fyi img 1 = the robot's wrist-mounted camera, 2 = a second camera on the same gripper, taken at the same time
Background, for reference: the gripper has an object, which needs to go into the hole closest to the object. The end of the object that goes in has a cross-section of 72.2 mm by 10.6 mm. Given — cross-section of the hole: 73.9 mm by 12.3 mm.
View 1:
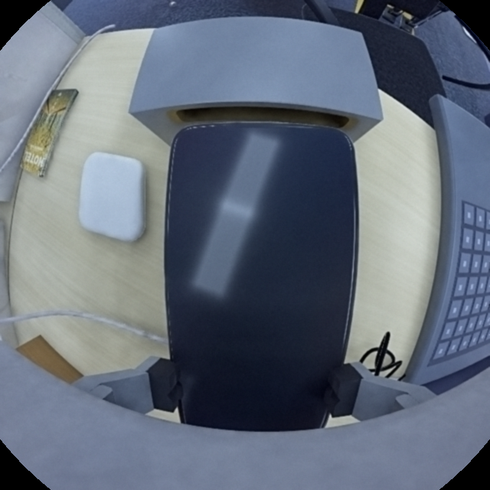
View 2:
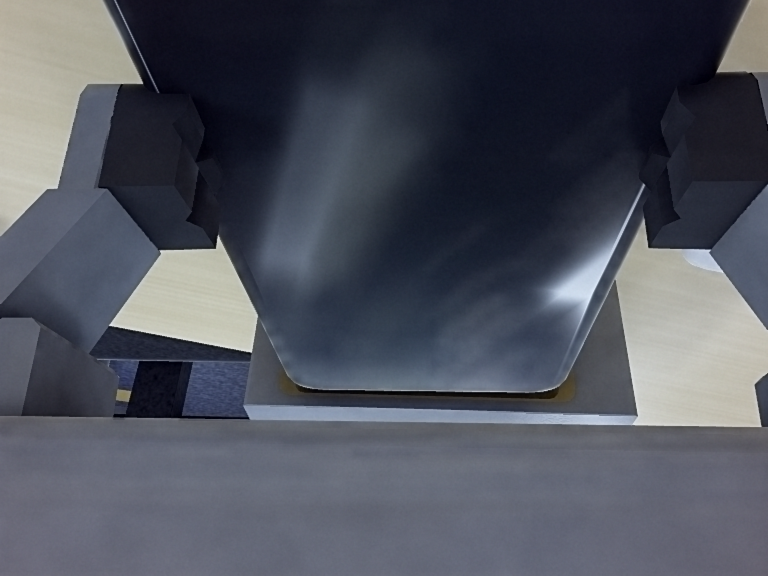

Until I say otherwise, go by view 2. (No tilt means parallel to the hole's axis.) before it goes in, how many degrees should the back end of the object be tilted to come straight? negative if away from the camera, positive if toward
-4.6°

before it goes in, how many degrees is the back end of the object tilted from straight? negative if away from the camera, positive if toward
+4.6°

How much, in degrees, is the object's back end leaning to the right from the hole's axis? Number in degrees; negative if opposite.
-1.3

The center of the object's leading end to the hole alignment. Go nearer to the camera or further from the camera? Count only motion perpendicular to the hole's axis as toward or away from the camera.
further
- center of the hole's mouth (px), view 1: [262, 113]
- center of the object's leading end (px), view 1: [263, 125]
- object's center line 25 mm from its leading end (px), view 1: [263, 184]
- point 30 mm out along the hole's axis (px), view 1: [261, 181]
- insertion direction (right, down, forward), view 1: [0.04, -0.99, -0.10]
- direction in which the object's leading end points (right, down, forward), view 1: [0.02, -1.00, -0.02]
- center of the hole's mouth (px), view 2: [425, 375]
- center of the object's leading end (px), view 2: [425, 375]
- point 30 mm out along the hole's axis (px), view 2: [428, 322]
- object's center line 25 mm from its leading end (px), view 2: [425, 337]
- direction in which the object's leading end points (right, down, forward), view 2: [0.06, 0.47, 0.88]
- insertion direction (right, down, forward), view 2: [0.03, 0.54, 0.84]
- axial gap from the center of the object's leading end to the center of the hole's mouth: 7.5 mm
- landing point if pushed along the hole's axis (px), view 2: [425, 387]
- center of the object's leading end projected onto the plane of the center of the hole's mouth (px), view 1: [263, 109]
